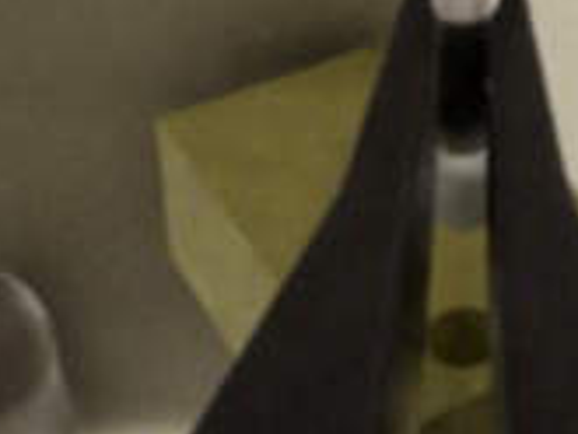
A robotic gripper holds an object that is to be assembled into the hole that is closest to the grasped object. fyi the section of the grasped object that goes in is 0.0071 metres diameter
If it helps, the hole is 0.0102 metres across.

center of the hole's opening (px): (464, 337)
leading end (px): (463, 207)
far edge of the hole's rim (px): (464, 307)
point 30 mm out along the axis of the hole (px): (467, 150)
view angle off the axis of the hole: 44 degrees
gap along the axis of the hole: 21.9 mm
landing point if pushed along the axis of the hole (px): (461, 340)

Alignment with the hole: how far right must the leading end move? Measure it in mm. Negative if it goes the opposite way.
0.4

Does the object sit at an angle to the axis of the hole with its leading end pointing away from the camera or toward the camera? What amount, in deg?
away, 13 degrees
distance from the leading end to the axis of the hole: 0.7 mm
